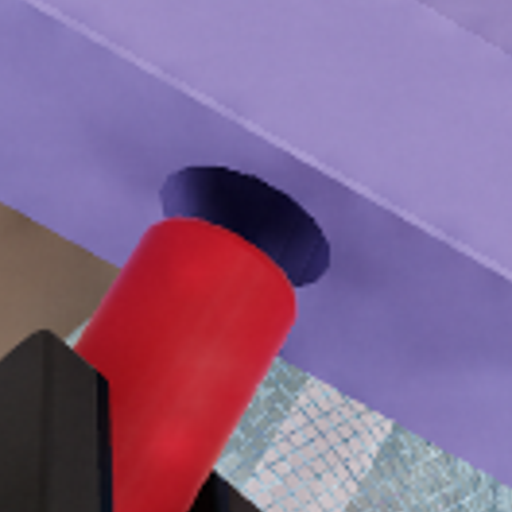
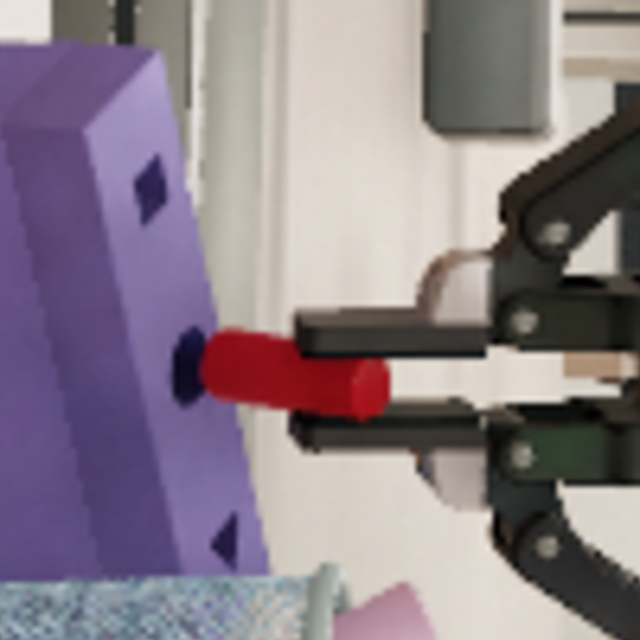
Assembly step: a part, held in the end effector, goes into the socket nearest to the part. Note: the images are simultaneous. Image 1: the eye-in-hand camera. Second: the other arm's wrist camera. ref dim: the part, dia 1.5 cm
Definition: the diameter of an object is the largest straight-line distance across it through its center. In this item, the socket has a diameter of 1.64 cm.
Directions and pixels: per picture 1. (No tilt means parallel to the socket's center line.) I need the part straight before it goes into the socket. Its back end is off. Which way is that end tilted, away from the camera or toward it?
Away from the camera.
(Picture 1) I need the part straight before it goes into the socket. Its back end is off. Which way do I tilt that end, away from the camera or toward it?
Toward the camera.
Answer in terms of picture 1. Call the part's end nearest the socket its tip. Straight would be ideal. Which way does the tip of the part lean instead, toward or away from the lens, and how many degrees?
Toward the lens, 5°
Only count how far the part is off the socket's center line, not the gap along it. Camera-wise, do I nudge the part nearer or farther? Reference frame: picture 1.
farther
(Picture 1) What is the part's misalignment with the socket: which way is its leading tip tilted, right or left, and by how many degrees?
Right, 3 degrees
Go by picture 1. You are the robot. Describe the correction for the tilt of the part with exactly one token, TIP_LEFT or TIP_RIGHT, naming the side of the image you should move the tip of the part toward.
TIP_LEFT
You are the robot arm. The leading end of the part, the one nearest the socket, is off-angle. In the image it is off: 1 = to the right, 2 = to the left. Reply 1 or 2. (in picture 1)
1
